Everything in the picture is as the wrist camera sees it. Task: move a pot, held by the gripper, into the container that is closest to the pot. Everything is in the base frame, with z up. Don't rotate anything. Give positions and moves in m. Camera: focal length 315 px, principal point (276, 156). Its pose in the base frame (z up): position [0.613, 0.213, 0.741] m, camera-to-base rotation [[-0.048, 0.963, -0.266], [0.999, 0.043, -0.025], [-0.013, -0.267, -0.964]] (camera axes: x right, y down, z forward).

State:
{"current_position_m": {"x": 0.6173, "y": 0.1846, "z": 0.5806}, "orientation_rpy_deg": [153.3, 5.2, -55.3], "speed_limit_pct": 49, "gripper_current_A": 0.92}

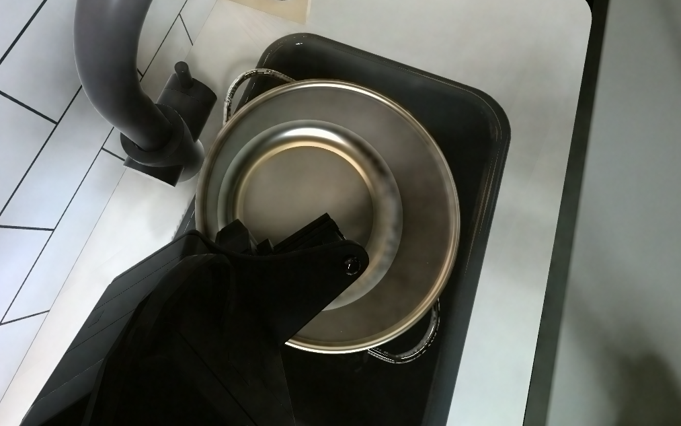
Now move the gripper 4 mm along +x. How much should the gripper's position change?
{"x": 0.0040, "y": 0.0000, "z": 0.0000}
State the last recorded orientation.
[153.3, 5.2, -55.3]
